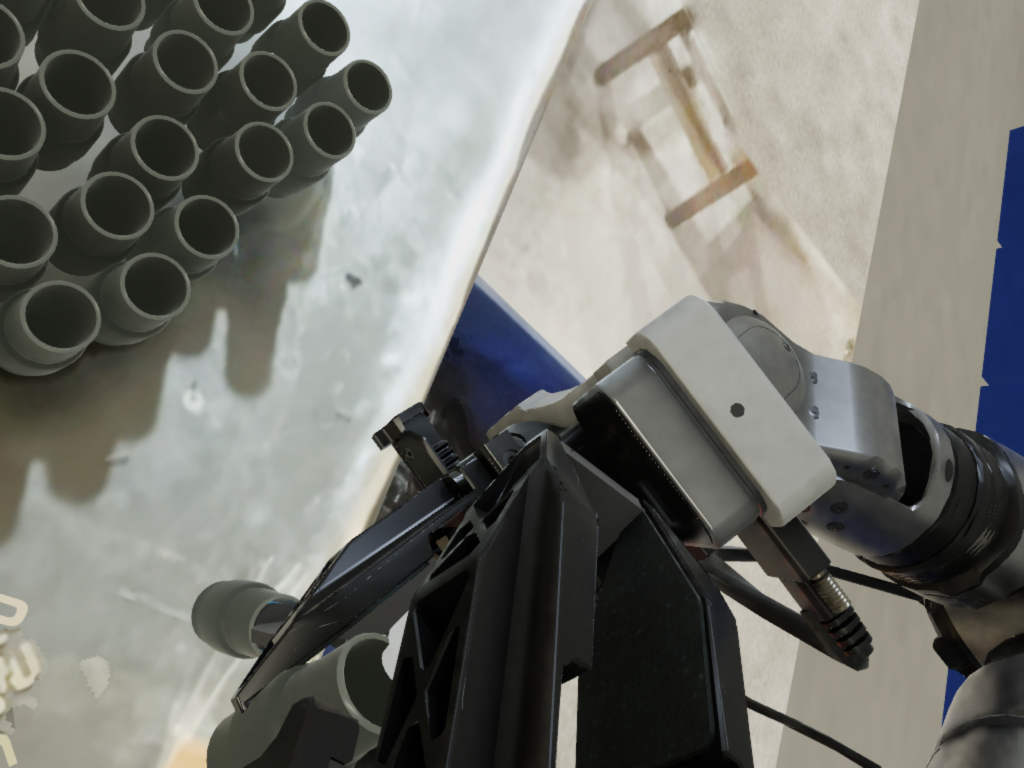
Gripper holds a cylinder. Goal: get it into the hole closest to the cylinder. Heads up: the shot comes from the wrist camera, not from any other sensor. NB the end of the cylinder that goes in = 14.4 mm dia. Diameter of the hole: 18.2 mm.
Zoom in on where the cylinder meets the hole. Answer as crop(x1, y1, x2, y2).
crop(290, 568, 490, 768)
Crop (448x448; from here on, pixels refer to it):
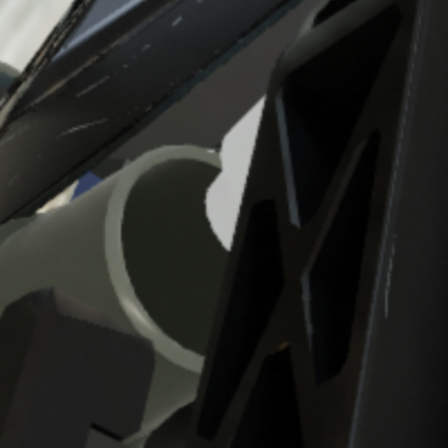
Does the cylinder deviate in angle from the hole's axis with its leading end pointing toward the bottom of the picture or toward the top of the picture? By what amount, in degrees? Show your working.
Leading end at x=249, y=225
10 mm back along its center line: x=320, y=156
If it were straight, that would be at x=319, y=181
The difference has a component of 21.3 px toward the top of the picture
At about 11.62 px/mm, that's 21.3 / 11.62 = 1.8 mm
Its rear end leans asin(1.8 / 10) = 10° that way, so its leading end points toward the bottom of the picture
=> Down, 10 deg
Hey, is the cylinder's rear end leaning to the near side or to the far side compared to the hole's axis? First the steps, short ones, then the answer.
If it were straight, the cylinder would be seen about 44° from end-on
It's seen about 57° from end-on
Its rear end leans 57 - 44 = 13° to the far side, so its leading end points to the near side
=> Far side
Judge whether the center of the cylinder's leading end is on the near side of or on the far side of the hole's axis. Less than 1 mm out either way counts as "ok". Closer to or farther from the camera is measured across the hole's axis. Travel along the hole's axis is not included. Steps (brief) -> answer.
Leading end at x=249, y=225, hole at x=207, y=252
Gap along the axis ≈ 4.4 mm
Pushed straight in, it lands at x=219, y=244
Its miss has a component of 14.7 px to the far side
Scale that way ≈ 8.4 px/mm
Offset = 14.7 / 8.4 = 1.7 mm
=> Far side
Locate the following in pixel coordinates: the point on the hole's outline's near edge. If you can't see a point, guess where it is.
x=137, y=296
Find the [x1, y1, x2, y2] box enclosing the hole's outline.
[122, 154, 287, 356]
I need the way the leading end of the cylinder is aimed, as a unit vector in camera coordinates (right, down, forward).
[-0.67, 0.70, 0.25]
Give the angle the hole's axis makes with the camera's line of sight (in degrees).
43 deg
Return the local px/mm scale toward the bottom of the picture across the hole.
11.4
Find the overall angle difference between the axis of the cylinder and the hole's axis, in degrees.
16 deg
